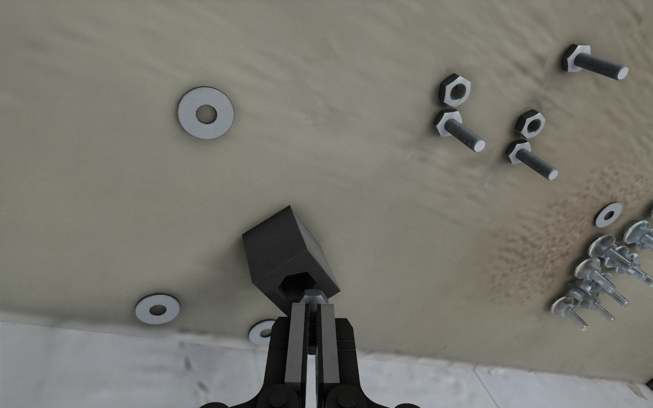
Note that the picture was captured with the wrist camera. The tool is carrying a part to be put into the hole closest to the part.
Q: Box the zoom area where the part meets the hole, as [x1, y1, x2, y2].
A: [260, 230, 380, 350]
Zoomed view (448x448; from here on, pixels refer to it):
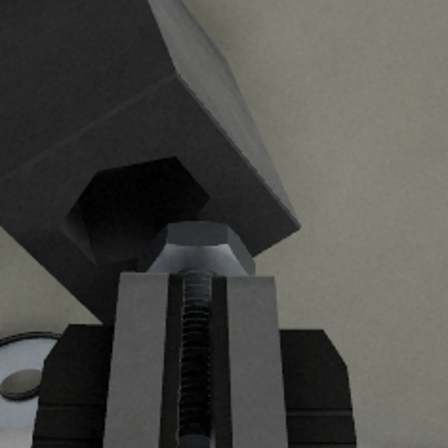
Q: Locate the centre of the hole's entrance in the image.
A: x=135, y=212
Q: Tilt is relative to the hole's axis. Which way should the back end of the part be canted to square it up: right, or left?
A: It should be canted right.
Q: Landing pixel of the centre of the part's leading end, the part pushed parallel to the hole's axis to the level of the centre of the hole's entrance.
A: x=189, y=238
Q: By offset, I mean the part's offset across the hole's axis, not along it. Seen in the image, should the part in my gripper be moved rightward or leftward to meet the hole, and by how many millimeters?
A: Leftward, 4.8 mm
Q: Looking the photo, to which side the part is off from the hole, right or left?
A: Right
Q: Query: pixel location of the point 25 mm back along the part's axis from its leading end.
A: x=194, y=438
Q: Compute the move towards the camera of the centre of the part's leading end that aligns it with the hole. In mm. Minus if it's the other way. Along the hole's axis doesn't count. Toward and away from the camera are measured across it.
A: +7.4
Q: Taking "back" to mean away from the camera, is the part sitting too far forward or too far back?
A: too far back
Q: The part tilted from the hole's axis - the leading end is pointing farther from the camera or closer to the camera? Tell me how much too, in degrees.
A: Farther, 8°
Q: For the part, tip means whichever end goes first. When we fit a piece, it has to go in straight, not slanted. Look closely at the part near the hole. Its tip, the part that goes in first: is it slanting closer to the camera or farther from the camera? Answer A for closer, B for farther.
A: B
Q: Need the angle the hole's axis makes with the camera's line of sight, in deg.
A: 48°
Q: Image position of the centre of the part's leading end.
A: x=196, y=258
